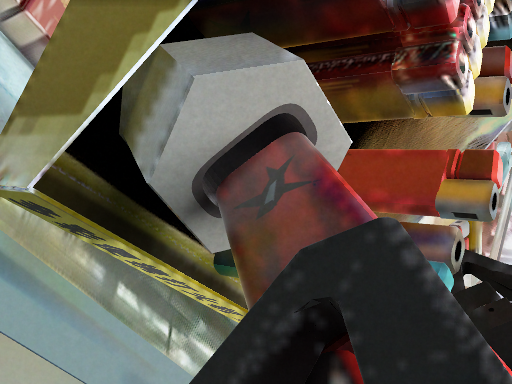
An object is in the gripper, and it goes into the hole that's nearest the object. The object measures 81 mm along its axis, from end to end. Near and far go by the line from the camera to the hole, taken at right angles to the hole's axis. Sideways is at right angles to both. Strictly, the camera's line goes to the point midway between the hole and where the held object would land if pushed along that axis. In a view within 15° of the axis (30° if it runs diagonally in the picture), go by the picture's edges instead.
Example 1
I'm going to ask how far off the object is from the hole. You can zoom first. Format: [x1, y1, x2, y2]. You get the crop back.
[130, 10, 440, 320]
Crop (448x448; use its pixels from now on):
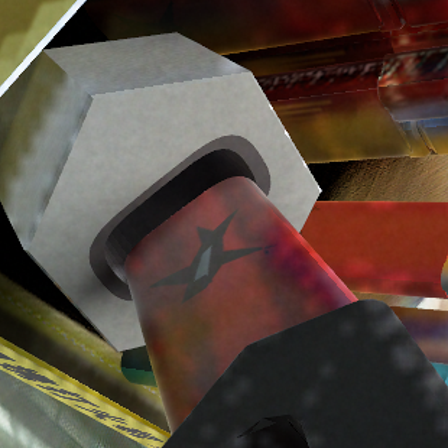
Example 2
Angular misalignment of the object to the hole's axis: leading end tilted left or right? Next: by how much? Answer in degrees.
Right, 6°
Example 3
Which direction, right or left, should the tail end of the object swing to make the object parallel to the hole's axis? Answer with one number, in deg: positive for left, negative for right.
-6
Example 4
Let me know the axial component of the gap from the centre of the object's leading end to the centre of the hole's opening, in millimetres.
5.7 mm
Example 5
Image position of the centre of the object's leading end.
(194, 234)
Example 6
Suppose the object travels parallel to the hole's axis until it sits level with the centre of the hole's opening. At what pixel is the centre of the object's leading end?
(180, 220)
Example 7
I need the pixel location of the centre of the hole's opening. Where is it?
(182, 219)
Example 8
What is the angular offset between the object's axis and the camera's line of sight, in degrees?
22°
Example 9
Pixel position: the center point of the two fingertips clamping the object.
(351, 376)
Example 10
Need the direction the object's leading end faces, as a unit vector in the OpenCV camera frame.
[-0.17, -0.37, 0.91]
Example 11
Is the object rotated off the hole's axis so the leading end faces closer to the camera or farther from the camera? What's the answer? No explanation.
Farther
